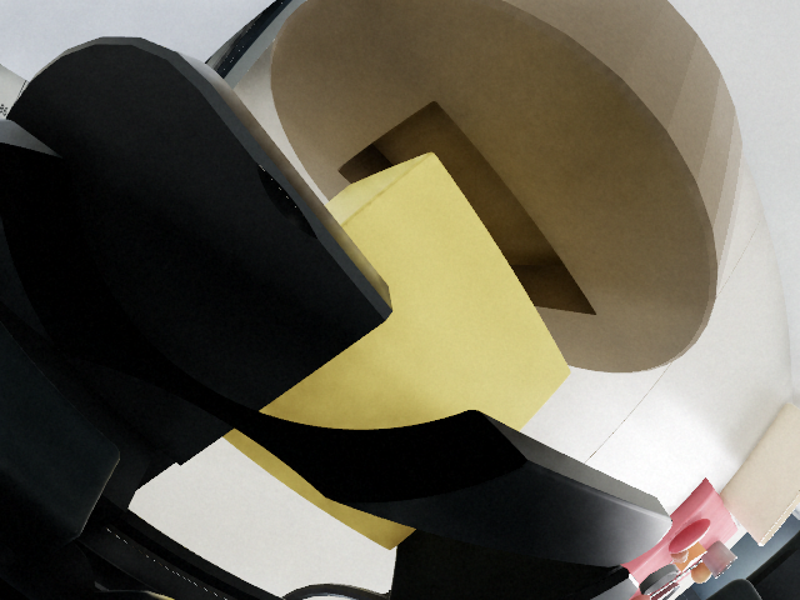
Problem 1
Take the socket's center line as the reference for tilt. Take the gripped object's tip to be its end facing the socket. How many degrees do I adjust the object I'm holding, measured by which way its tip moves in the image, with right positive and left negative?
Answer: -9°
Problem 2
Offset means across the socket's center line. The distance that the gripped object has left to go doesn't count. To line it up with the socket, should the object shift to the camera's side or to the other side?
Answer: the camera's side
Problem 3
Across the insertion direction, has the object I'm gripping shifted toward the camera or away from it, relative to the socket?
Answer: It has shifted away from the camera.
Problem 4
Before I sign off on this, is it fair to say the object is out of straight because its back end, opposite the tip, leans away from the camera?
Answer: Yes
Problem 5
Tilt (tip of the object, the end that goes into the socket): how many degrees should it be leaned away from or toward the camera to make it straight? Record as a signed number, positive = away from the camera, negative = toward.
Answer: 3°
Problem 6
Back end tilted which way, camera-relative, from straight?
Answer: Away from the camera.
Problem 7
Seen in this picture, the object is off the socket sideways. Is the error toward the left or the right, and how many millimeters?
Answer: Toward the right, 5 mm
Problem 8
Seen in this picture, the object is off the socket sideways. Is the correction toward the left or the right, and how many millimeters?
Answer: Toward the left, 5 mm
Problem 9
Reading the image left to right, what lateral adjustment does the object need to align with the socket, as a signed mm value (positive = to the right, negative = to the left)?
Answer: -5 mm
